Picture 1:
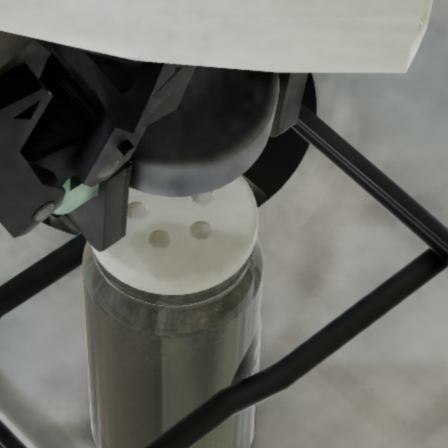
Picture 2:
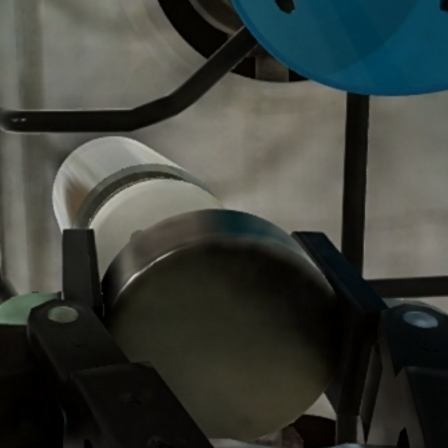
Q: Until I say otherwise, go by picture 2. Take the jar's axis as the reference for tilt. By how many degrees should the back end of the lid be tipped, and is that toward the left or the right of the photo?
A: 2°, toward the right.
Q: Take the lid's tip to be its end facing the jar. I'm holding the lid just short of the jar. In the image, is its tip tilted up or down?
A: Up
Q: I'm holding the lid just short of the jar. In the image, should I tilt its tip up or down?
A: Down
